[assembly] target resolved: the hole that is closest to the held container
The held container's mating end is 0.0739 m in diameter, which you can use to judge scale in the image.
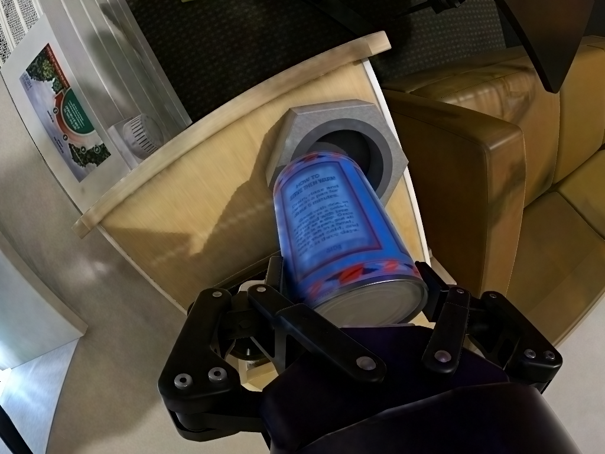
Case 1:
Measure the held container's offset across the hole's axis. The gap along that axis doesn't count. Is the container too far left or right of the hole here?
left
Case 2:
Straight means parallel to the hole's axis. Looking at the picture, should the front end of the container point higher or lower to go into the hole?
lower
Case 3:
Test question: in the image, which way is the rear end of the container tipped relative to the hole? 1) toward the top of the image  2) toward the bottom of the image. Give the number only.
2
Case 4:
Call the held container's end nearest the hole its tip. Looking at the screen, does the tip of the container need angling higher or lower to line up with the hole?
Lower
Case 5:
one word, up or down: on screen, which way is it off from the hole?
down
